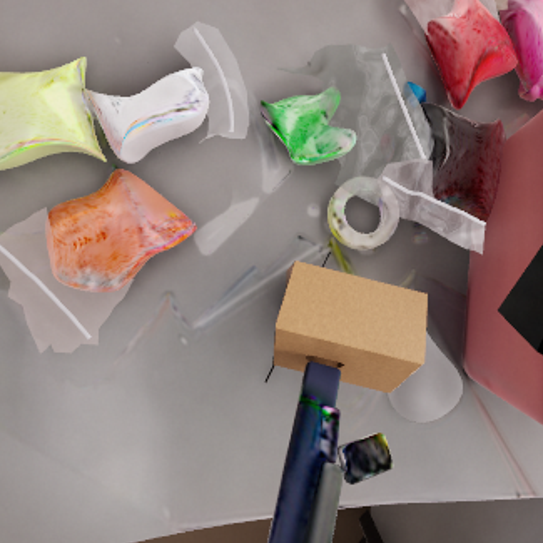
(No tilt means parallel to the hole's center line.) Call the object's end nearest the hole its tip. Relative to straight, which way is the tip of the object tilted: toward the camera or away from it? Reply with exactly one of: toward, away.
away
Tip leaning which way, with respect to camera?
Away from the camera.
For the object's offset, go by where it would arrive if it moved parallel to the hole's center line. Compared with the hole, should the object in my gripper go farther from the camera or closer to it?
It should go farther from the camera.
